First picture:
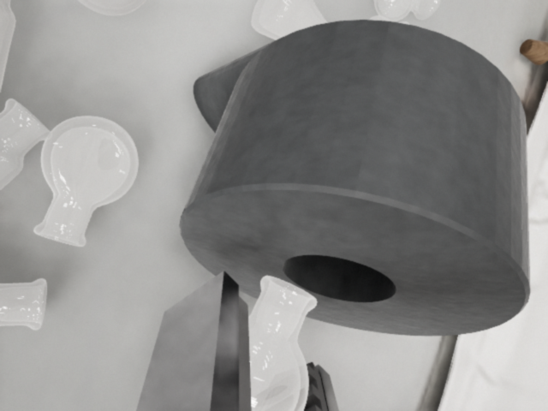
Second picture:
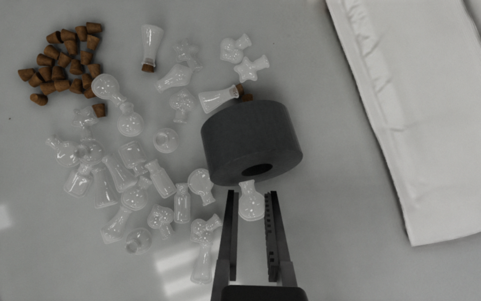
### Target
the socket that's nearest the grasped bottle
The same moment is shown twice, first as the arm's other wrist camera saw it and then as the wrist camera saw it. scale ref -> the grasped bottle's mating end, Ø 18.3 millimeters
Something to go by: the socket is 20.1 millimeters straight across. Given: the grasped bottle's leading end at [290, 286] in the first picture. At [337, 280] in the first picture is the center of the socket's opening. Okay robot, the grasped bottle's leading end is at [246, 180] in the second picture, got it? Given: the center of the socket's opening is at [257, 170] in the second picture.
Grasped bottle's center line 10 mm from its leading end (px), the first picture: [265, 344]
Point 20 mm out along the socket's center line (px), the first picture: [313, 400]
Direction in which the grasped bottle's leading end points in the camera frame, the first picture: [0.41, -0.87, 0.27]
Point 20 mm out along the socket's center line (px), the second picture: [265, 201]
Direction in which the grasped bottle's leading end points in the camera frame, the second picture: [-0.23, -0.97, 0.12]
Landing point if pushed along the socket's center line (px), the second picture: [244, 174]
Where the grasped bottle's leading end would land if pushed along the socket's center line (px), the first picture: [296, 263]

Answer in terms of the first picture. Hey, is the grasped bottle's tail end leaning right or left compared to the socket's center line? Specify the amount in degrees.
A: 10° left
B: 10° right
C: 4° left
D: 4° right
A

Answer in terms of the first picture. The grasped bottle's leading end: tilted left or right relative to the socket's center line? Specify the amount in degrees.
10° right

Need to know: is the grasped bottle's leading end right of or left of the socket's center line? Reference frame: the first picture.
Left

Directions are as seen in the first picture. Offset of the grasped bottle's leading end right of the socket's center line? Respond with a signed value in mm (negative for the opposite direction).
-7.5

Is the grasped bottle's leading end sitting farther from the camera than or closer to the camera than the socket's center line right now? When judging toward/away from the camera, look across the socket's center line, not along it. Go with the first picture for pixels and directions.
Closer

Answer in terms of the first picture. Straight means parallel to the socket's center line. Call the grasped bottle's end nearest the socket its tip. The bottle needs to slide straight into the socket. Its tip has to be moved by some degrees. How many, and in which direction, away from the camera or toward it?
11 degrees, away from the camera.

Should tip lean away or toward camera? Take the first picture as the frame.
away
